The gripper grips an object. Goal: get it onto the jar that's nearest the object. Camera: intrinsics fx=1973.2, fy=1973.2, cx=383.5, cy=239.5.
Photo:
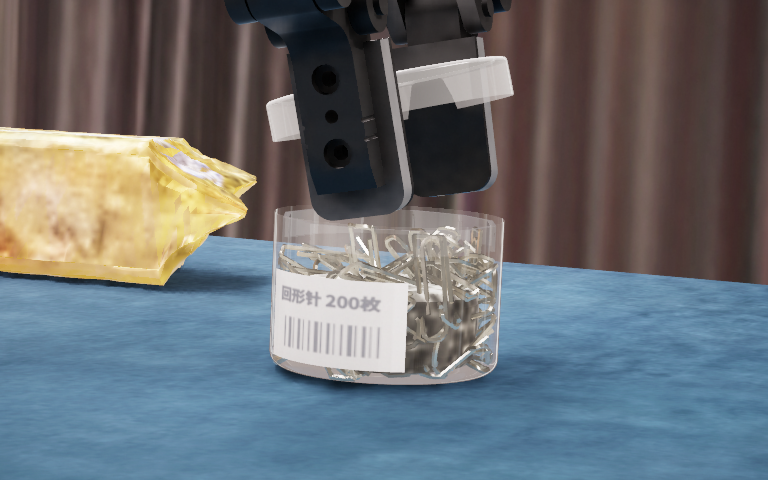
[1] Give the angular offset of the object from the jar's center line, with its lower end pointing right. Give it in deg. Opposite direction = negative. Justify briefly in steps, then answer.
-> Lower end at (393, 118)
10 mm back along its center line: (385, 75)
If it were straight, that would be at (395, 75)
The difference has a component of 10.0 px left
At about 4.29 px/mm, that's 10.0 / 4.29 = 2.3 mm
Its top leans asin(2.3 / 10) = 13° that way, so its lower end points right
So: 13
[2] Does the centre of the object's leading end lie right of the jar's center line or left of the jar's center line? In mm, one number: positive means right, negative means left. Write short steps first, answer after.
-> Lower end at (393, 118), jar at (389, 218)
Gap along the axis ≈ 23.7 mm
Pushed straight on, it lands at (388, 218)
Its miss has a component of 0.5 px left
Scale that way ≈ 4.26 px/mm
Offset = 0.5 / 4.26 = 0.1 mm
So: -0.1
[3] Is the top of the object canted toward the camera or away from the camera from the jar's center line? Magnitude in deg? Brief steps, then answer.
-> If it were straight, the object would be seen about 87° from end-on
It's seen about 92° from end-on
Its top leans 92 - 87 = 5° away from the camera, so its lower end points toward the camera
So: Away, 5°
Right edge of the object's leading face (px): (513, 94)
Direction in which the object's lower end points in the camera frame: [0.19, 0.98, 0.03]
